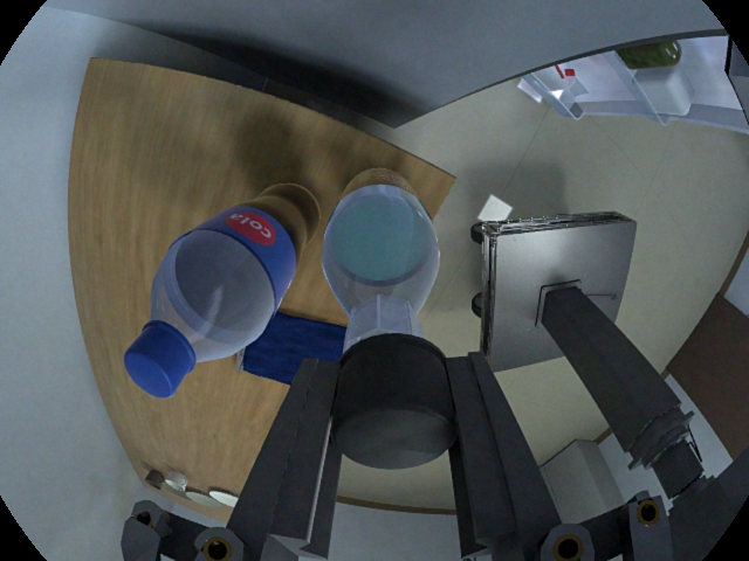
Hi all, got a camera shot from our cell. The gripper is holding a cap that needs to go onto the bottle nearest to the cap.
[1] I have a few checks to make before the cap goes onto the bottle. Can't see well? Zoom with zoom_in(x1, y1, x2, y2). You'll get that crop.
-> zoom_in(280, 270, 510, 500)
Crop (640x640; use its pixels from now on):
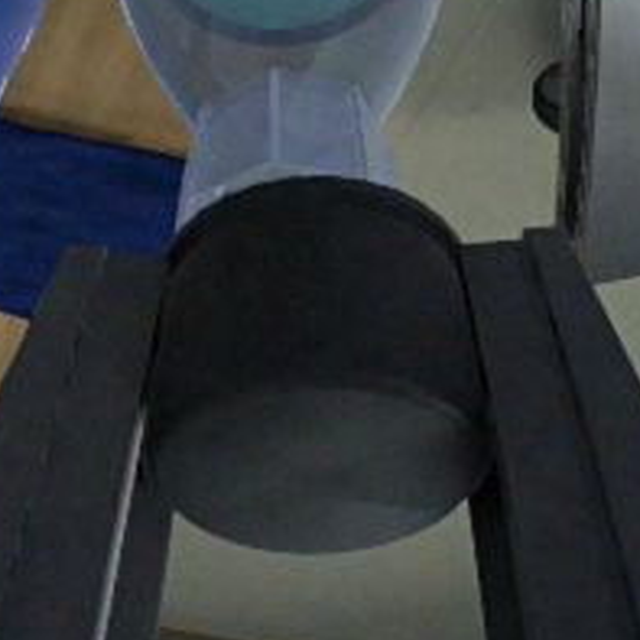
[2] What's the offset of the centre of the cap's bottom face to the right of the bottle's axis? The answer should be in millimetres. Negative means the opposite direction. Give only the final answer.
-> 2.9
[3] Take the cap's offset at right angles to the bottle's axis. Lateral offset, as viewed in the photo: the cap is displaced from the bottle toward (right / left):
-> Right
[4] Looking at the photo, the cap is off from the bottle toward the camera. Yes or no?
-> Yes
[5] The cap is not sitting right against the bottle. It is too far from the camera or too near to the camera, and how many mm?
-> Too near to the camera, by 1.8 mm.
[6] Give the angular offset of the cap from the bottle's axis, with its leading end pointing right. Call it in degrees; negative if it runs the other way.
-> 1.1
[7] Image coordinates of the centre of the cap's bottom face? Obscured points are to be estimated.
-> (314, 300)
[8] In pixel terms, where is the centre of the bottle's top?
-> (288, 256)
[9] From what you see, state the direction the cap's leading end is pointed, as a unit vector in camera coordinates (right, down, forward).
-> [0.02, -0.45, 0.89]
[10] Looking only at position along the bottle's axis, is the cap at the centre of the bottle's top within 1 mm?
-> no
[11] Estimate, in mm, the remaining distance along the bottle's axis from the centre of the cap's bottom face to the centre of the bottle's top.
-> 10.0 mm
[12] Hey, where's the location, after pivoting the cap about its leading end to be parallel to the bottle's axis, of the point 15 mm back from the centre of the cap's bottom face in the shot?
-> (319, 400)
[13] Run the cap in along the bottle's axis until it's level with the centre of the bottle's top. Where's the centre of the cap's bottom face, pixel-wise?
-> (310, 245)
